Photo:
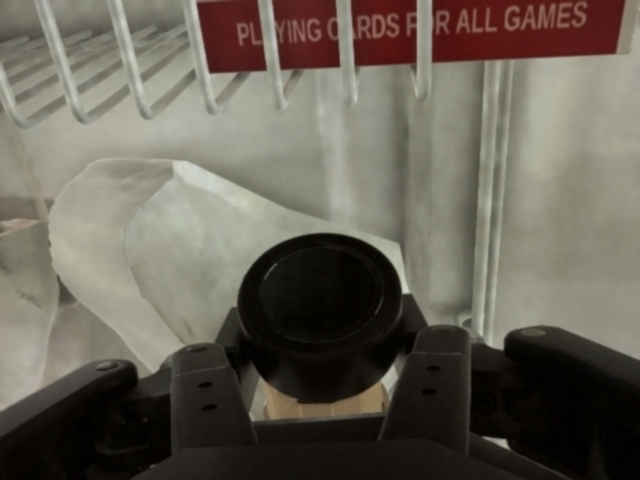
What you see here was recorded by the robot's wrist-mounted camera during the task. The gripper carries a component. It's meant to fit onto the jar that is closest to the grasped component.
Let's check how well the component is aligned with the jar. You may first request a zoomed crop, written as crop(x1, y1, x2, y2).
crop(180, 170, 450, 440)
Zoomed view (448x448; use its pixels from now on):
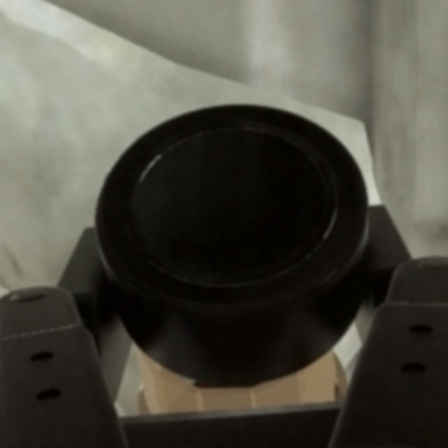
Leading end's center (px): (239, 271)
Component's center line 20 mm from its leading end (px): (229, 197)
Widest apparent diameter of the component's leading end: 252 px
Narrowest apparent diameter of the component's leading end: 207 px
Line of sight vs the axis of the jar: 49°
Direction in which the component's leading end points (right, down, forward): [0.08, 0.71, 0.70]
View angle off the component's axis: 36°
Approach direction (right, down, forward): [0.09, 0.88, 0.47]
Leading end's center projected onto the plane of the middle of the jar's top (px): (247, 347)
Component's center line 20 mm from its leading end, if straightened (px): (228, 174)

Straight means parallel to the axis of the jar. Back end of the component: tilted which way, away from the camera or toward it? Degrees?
Toward the camera, 16°

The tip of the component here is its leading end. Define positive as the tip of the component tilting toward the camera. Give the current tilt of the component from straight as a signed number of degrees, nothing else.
-16

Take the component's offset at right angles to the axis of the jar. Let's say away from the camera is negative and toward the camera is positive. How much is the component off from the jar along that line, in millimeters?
+8 mm
